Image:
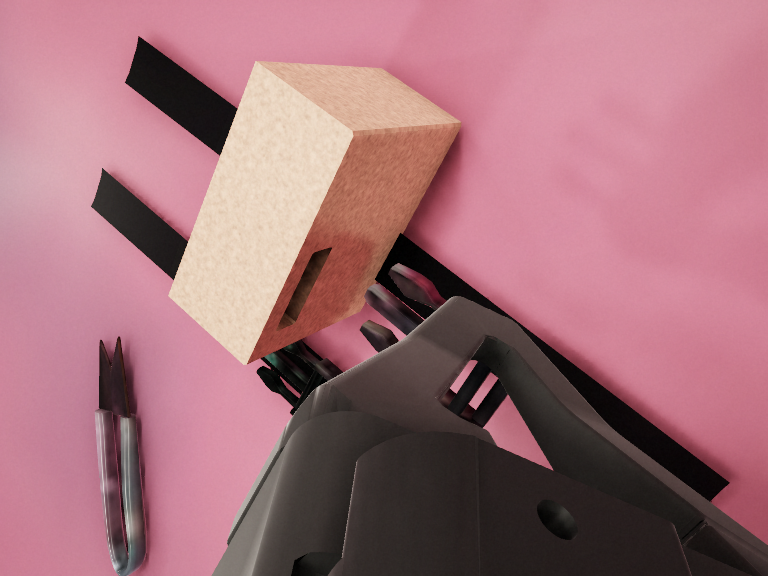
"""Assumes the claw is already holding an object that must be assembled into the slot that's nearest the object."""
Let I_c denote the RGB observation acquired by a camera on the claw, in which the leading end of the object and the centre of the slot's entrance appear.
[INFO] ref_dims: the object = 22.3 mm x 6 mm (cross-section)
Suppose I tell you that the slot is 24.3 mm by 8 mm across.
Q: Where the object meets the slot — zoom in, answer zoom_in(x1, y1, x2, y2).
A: zoom_in(200, 40, 580, 420)
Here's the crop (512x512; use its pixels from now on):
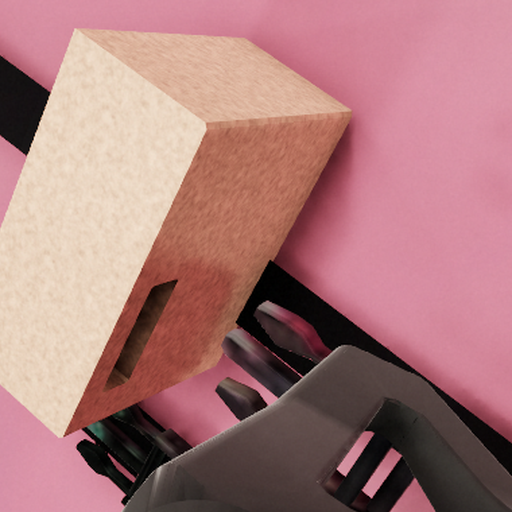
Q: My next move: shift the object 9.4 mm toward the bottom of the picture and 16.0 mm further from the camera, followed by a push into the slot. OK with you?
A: Not yet. Roll the object 7 deg clockwise, as seen from its rear end. Then make that move, and push it straight in.
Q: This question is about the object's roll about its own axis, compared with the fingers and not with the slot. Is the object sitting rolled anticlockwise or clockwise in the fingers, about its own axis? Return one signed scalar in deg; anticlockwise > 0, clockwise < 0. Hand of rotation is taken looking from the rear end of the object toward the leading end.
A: 7
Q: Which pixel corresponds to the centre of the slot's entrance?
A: (139,336)
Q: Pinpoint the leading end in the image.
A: (228,337)
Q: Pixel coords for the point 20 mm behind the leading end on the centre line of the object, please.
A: (326,417)
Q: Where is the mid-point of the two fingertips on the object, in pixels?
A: (339,427)
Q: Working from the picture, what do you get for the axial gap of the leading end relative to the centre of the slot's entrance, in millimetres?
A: 18.1
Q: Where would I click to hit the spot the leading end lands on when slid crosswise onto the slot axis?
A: (214,399)
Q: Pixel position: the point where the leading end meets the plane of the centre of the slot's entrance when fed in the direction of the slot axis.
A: (145,270)
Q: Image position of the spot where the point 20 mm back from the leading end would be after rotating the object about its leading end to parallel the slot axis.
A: (326,416)
